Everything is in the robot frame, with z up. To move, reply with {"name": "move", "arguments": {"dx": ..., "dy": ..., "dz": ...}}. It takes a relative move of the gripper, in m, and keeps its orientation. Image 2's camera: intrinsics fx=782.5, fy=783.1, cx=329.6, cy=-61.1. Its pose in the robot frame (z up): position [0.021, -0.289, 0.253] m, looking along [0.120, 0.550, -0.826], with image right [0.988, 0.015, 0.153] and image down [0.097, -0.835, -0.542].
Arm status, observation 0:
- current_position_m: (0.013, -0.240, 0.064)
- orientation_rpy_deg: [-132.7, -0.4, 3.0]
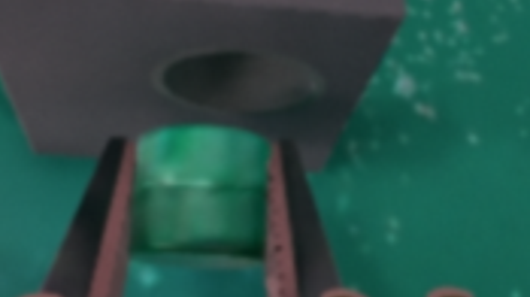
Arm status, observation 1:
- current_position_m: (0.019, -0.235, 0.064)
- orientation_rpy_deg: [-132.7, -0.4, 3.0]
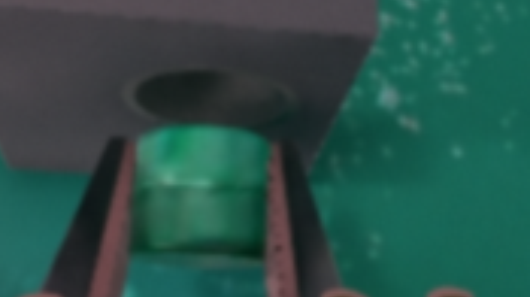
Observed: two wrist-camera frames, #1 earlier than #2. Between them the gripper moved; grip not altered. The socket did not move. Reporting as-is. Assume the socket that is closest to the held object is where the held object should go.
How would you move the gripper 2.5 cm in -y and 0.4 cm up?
{"name": "move", "arguments": {"dx": 0.000, "dy": -0.025, "dz": 0.004}}
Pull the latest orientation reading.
[-132.7, -0.4, 3.0]
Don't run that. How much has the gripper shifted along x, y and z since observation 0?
(0.006, 0.005, 0.000)
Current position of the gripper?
(0.019, -0.235, 0.064)
